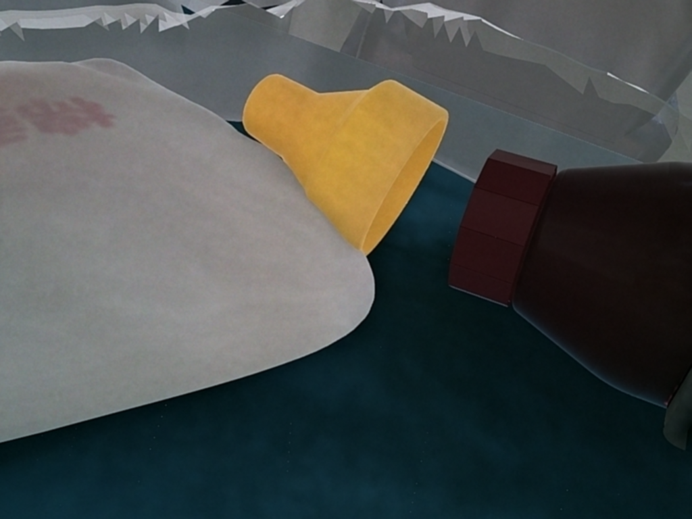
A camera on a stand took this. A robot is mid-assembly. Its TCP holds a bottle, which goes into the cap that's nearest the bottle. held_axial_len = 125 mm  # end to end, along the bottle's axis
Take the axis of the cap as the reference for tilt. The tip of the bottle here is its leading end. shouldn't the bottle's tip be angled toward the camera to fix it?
yes
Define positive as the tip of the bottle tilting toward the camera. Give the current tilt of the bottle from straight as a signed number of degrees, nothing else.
-7
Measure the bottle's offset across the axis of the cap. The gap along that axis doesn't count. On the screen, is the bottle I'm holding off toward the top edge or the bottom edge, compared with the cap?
top
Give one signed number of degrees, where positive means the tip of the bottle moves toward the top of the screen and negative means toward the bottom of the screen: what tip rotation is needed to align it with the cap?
13
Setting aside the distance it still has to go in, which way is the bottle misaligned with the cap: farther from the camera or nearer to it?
Farther
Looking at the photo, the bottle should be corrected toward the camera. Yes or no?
Yes
